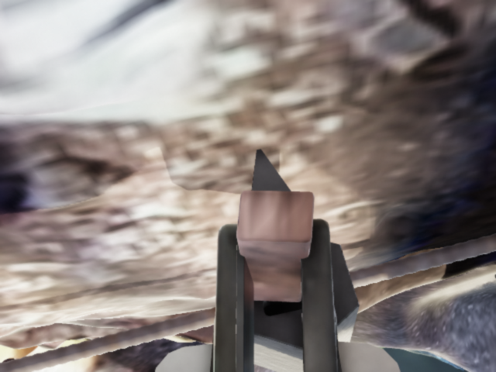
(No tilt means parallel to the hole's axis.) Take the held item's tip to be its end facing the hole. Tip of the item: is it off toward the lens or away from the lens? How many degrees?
Away from the lens, 8°
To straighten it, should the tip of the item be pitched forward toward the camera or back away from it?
The tip should be pitched forward toward the camera.
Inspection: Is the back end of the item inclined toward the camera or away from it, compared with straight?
The back end is inclined 8° toward the camera.
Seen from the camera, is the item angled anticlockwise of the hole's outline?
No
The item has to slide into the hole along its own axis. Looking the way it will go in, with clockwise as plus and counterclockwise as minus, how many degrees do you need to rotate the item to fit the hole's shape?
-15°
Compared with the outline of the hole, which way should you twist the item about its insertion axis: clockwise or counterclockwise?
Twist it counterclockwise.
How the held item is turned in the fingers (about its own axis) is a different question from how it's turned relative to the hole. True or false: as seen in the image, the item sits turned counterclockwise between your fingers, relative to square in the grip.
False
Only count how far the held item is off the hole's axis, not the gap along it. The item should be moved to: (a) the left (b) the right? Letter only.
b
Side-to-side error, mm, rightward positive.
-4.8 mm
